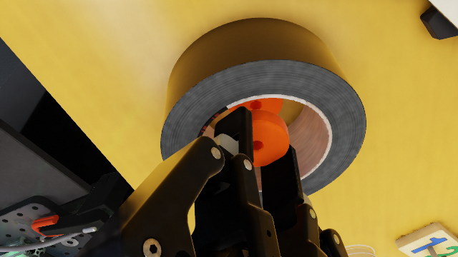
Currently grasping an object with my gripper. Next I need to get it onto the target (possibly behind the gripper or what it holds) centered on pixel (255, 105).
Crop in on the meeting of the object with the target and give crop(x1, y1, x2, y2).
crop(170, 30, 330, 190)
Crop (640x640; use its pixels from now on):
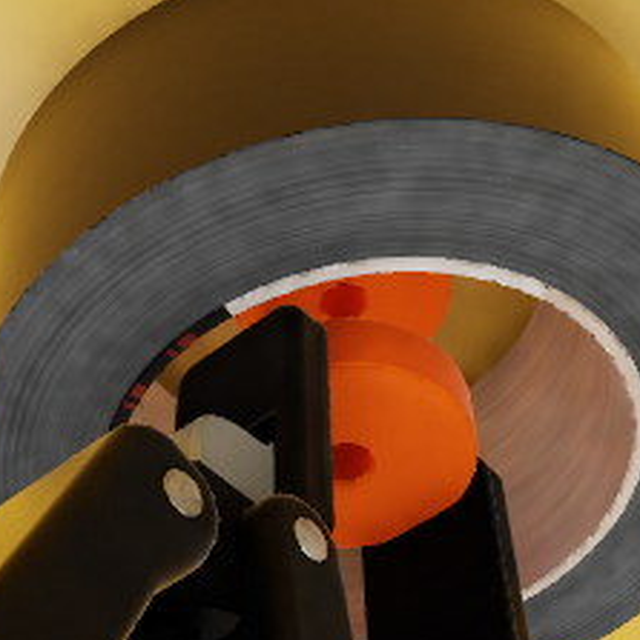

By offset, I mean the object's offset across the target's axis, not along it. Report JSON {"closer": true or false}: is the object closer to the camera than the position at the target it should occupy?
{"closer": true}

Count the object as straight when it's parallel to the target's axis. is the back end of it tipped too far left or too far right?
left

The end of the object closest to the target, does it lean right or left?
It leans right.
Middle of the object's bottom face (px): (342, 414)
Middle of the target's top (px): (343, 302)
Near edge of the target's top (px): (325, 214)
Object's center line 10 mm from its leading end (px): (345, 464)
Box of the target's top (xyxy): [235, 211, 451, 384]
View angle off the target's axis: 38.6°
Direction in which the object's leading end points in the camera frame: [0.02, -0.67, 0.74]
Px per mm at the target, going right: 6.1

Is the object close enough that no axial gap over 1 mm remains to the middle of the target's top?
No
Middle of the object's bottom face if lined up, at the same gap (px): (374, 445)
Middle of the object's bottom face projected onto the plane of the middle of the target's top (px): (314, 271)
